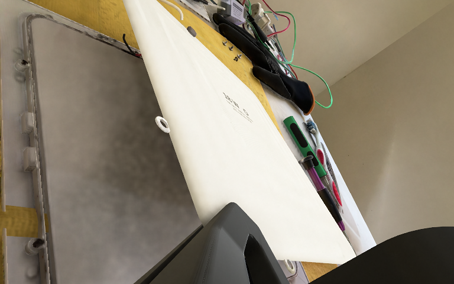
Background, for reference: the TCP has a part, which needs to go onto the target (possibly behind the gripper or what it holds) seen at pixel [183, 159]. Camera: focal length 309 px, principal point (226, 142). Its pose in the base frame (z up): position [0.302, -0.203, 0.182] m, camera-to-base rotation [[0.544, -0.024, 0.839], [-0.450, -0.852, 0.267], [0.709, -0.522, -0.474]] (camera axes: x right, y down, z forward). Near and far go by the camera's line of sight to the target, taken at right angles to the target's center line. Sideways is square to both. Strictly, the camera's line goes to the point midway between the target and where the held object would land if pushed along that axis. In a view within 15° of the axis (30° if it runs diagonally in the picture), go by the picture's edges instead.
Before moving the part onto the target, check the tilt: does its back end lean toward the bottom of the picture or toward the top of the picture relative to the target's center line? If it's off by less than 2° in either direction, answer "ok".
ok
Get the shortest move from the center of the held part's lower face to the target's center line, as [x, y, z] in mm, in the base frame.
[-18.3, 1.7, 0.0]
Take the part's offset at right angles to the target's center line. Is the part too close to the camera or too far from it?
Too far
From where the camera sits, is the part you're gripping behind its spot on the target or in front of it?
Behind
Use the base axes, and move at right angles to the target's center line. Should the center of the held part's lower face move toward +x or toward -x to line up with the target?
-x
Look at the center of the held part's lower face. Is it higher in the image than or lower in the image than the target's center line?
lower
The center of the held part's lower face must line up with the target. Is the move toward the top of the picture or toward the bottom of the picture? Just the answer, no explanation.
up
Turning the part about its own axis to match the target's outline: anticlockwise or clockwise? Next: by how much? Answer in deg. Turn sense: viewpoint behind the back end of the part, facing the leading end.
7° anticlockwise
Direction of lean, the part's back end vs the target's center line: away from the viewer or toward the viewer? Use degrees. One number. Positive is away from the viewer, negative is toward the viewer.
12
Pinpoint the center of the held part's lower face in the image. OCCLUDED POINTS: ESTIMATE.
(244, 126)
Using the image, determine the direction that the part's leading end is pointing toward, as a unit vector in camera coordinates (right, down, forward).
[-0.76, 0.59, 0.28]
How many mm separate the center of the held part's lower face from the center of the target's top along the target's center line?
46 mm
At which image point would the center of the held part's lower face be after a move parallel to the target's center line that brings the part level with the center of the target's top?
(200, 159)
